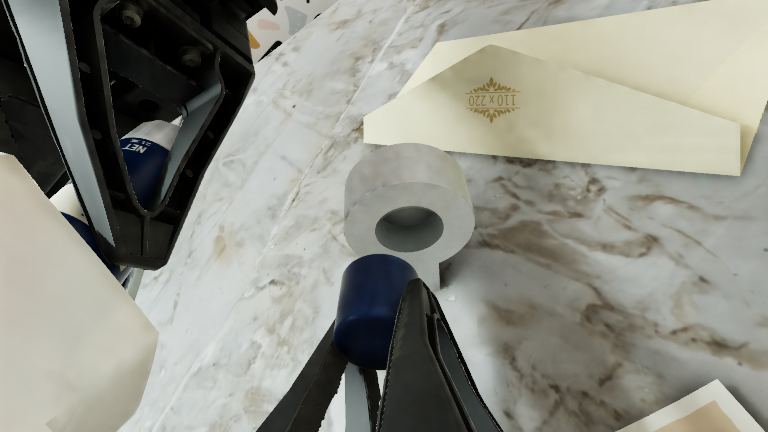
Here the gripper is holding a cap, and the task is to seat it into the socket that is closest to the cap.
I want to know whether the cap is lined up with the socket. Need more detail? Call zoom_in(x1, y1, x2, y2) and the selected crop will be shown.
zoom_in(220, 80, 550, 410)
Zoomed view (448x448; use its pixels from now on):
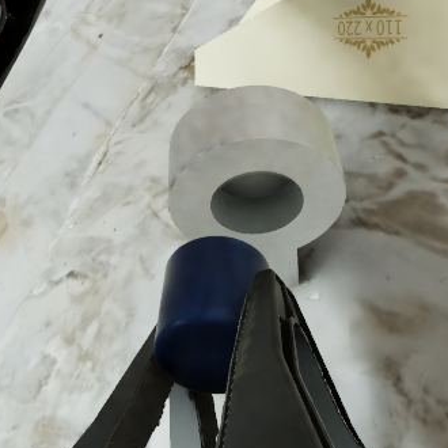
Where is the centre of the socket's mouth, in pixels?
(257, 204)
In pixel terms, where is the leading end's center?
(217, 275)
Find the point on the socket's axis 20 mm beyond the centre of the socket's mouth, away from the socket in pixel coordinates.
(263, 259)
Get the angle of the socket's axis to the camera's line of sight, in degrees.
48 degrees
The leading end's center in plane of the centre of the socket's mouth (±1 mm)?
no
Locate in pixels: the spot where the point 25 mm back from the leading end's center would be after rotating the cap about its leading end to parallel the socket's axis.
(222, 371)
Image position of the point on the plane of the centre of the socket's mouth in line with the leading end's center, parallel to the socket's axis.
(213, 185)
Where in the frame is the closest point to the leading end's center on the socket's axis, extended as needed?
(267, 293)
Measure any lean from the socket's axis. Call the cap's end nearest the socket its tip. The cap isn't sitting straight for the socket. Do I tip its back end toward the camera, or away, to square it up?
Away
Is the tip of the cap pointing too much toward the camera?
No
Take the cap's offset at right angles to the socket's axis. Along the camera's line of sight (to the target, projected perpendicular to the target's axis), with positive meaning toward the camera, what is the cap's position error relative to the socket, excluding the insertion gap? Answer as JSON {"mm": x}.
{"mm": 9}
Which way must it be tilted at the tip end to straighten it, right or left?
left
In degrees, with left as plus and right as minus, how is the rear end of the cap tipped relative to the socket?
+3°
